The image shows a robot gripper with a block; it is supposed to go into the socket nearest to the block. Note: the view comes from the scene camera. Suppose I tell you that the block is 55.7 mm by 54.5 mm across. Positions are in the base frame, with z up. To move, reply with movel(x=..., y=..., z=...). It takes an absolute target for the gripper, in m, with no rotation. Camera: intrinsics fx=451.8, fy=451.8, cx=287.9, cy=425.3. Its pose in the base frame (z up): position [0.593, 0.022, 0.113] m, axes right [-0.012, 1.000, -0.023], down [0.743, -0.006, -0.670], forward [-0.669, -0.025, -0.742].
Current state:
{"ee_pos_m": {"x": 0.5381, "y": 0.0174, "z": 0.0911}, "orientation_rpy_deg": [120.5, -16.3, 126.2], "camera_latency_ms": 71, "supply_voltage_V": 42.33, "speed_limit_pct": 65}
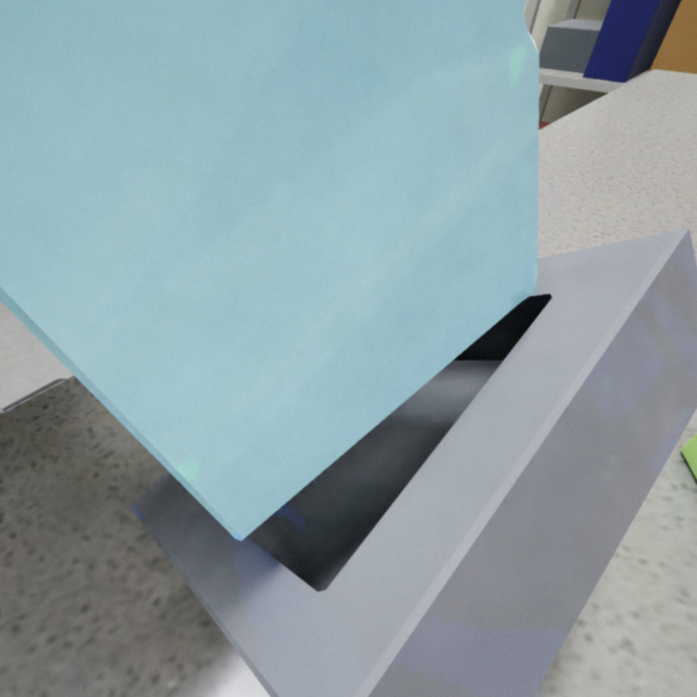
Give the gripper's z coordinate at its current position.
0.0911 m
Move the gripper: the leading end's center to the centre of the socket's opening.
movel(x=0.5402, y=0.0248, z=0.0765)
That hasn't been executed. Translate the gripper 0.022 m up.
movel(x=0.5381, y=0.0174, z=0.1131)
